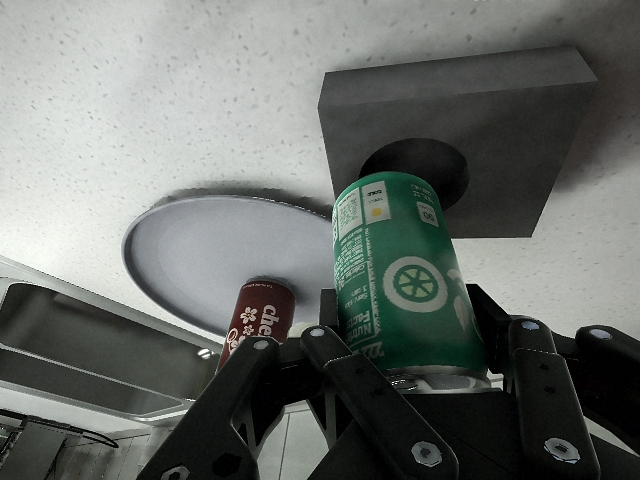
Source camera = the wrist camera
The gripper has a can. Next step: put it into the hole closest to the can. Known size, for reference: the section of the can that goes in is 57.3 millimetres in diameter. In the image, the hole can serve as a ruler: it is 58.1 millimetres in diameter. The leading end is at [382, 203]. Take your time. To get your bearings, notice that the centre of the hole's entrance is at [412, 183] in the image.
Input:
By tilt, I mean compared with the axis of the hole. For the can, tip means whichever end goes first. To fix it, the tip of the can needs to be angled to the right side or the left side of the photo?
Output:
It needs to be angled to the right side.
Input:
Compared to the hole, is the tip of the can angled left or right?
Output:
Left.
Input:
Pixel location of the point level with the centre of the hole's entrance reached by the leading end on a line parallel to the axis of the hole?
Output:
[383, 196]
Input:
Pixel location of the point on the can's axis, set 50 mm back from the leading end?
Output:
[395, 276]
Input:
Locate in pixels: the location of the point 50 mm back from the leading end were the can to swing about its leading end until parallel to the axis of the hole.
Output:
[381, 278]
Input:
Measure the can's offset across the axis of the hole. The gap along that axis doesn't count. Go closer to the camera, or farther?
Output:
Closer.
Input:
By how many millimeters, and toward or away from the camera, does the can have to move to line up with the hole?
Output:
9 mm toward the camera.
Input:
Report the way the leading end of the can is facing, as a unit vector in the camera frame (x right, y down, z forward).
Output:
[0.00, -0.76, 0.65]
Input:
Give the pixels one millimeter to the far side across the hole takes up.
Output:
1.4
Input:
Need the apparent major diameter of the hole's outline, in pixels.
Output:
112 px
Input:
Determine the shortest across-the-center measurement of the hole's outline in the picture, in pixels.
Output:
81 px
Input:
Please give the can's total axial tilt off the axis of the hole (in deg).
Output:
7 degrees
